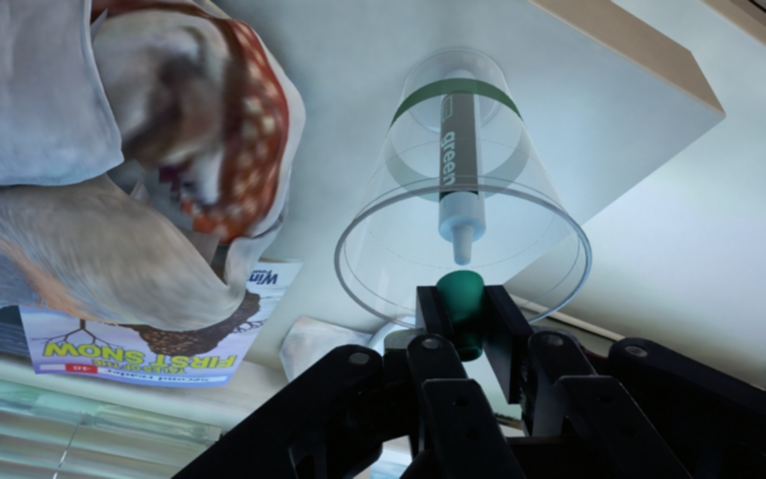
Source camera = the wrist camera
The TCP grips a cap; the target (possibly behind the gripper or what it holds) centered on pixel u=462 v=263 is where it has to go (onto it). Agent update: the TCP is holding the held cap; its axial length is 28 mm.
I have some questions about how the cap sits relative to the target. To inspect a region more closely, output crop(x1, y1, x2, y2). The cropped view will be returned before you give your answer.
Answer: crop(380, 210, 520, 350)
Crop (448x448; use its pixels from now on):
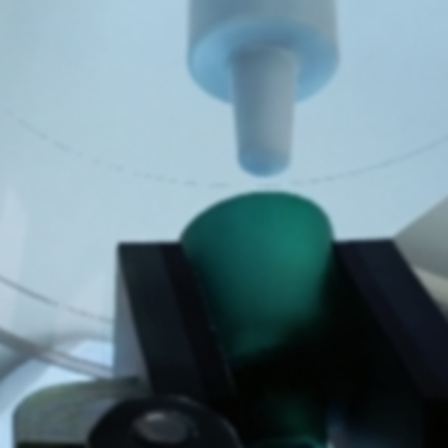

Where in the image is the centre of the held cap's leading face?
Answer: (252, 238)

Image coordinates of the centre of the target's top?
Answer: (265, 171)

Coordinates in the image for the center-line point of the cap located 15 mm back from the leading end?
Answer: (265, 353)

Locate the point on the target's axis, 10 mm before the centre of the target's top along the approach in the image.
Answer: (267, 246)

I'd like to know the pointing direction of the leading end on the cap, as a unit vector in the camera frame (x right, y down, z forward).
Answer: [0.01, -0.73, 0.69]

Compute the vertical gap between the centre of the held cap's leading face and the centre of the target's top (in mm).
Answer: 8.3

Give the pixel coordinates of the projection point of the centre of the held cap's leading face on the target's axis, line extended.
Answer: (267, 233)

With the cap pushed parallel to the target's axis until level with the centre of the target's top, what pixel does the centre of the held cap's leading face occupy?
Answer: (250, 176)

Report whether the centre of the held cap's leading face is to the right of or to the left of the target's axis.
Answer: Left

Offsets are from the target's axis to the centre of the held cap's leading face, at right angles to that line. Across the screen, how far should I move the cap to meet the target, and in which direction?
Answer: 1.6 mm to the right

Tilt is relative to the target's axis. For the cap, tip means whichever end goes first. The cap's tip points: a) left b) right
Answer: a

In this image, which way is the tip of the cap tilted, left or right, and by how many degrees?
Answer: Left, 4 degrees

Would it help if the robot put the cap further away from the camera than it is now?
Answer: No

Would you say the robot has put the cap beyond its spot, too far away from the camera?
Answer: Yes

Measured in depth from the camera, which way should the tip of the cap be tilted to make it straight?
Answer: Toward the camera

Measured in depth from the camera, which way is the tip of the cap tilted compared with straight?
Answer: Away from the camera
